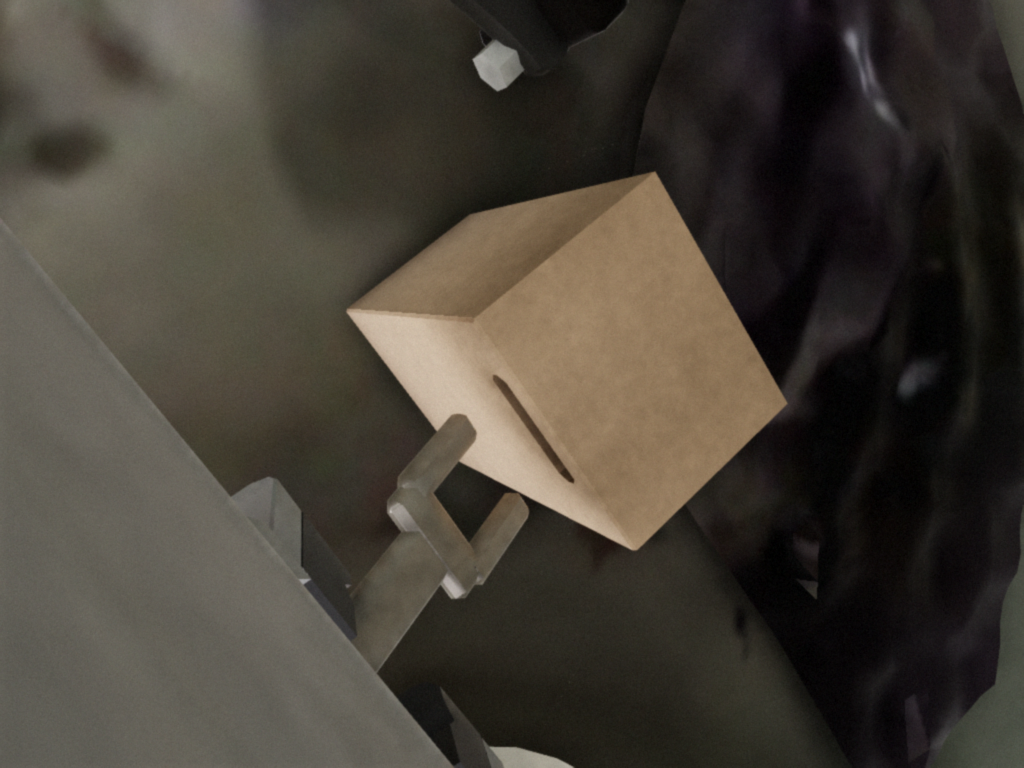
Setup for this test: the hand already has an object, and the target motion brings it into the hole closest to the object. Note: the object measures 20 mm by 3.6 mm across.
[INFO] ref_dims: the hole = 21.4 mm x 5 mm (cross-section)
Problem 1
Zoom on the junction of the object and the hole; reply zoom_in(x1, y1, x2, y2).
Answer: zoom_in(160, 298, 630, 768)
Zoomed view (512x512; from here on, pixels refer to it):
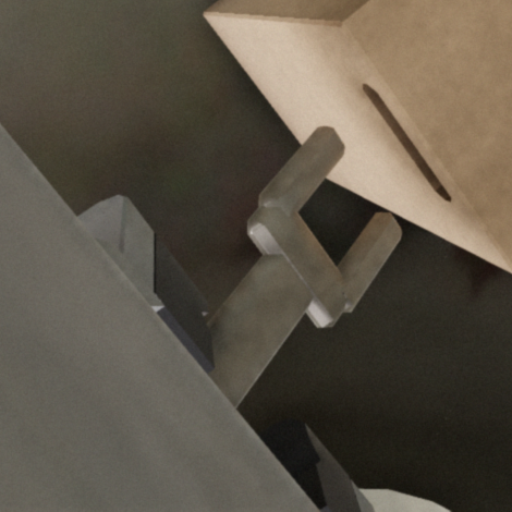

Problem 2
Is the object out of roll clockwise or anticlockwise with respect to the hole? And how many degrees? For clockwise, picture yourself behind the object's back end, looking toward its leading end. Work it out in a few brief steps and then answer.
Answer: Across its leading end, its midline runs from (325, 120) to (401, 233)
Matched to the hole, that would run from (323, 121) to (402, 233)
So it's rolled about 2° clockwise
Answer: clockwise, 2°

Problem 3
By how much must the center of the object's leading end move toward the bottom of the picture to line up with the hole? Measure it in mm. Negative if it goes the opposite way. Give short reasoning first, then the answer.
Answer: Leading end at (364, 178), hole at (407, 144)
Gap along the axis ≈ 7.7 mm
Pushed straight in, it lands at (405, 142)
Its miss has a component of 2.3 px toward the top of the picture
Scale that way ≈ 7.28 px/mm
Offset = 2.3 / 7.28 = 0.3 mm
Answer: 0.3

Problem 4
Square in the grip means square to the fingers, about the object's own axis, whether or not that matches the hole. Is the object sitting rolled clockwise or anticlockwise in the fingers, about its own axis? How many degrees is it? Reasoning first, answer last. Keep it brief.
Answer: Across its leading end, its midline runs from (325, 120) to (401, 233)
Square in the fingers, that would run from (324, 121) to (401, 233)
So it's rolled about 0°
Answer: 0°

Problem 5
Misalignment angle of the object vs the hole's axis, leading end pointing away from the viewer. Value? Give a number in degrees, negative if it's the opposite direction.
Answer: 26

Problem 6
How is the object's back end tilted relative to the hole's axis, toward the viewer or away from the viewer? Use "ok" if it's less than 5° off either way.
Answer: toward

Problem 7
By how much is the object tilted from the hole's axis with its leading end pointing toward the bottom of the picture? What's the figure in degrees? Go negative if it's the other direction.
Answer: -9

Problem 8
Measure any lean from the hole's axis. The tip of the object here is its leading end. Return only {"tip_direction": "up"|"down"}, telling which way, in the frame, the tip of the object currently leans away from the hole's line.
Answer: {"tip_direction": "up"}
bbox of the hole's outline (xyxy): [357, 82, 456, 204]
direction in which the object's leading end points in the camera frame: [0.48, -0.58, 0.66]
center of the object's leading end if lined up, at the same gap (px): (366, 180)
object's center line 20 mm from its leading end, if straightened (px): (250, 279)
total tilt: 28°
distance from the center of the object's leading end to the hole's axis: 0.4 mm
